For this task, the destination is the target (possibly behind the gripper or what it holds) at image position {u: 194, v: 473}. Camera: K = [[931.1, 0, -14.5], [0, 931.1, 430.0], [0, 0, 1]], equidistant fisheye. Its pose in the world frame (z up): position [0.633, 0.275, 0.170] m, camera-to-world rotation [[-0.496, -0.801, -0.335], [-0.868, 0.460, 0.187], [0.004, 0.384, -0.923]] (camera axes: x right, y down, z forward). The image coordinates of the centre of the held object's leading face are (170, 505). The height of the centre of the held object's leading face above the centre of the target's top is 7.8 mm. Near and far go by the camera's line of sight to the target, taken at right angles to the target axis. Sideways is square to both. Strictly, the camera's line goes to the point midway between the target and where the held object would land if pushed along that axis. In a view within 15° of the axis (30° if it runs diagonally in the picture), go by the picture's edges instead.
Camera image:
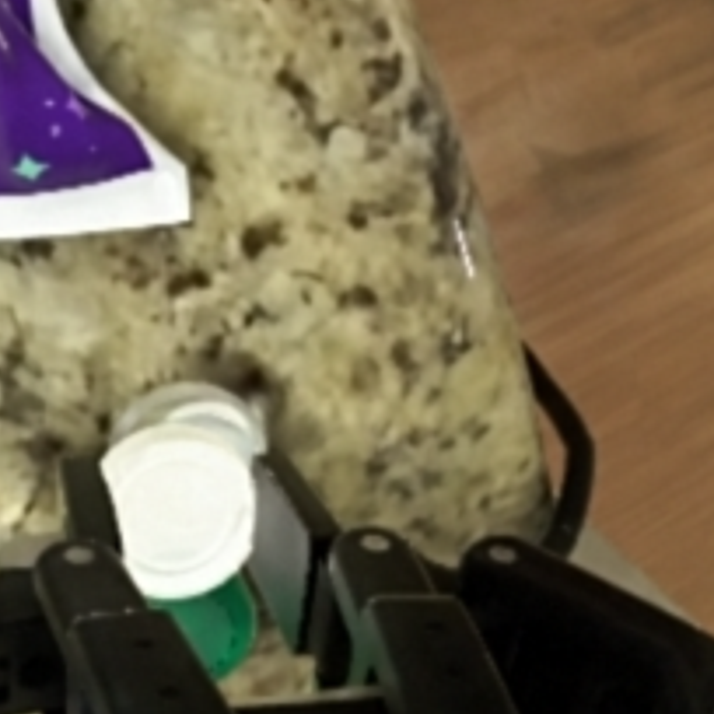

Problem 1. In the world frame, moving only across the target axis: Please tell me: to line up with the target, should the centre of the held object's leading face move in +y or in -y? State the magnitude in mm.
6.8 mm -y
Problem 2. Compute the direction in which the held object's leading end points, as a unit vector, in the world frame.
[-0.08, 0.02, -1.00]
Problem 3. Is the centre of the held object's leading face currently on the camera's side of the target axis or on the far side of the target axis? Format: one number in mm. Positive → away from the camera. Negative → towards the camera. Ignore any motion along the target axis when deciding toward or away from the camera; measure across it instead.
0.0
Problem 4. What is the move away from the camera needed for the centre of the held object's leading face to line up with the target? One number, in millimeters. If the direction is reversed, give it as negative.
0.0
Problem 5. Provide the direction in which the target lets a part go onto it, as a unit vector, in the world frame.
[0.00, 0.00, -1.00]
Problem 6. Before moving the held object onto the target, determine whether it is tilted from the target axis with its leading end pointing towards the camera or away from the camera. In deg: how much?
4.6° away
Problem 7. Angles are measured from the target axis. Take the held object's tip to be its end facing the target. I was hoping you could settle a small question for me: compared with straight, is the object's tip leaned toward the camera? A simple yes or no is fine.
No
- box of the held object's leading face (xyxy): [86, 424, 252, 582]
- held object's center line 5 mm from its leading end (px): (174, 516)
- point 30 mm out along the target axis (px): (231, 550)
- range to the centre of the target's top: 18.2 cm
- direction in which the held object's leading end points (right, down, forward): [0.02, -0.31, 0.95]
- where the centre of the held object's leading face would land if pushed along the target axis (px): (163, 487)
